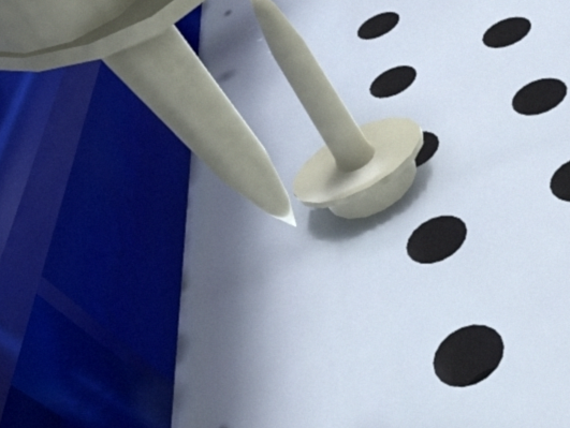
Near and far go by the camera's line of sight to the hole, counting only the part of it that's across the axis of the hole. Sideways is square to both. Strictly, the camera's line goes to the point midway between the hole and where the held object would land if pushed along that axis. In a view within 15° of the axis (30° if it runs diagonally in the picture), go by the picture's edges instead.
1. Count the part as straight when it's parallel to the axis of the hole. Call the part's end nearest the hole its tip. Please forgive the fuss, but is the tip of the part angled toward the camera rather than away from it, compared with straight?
No

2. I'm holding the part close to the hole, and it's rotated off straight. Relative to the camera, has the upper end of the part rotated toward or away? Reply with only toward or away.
toward

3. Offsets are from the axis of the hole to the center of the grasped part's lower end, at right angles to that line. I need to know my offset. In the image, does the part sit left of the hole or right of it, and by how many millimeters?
Left of it, 8.1 mm
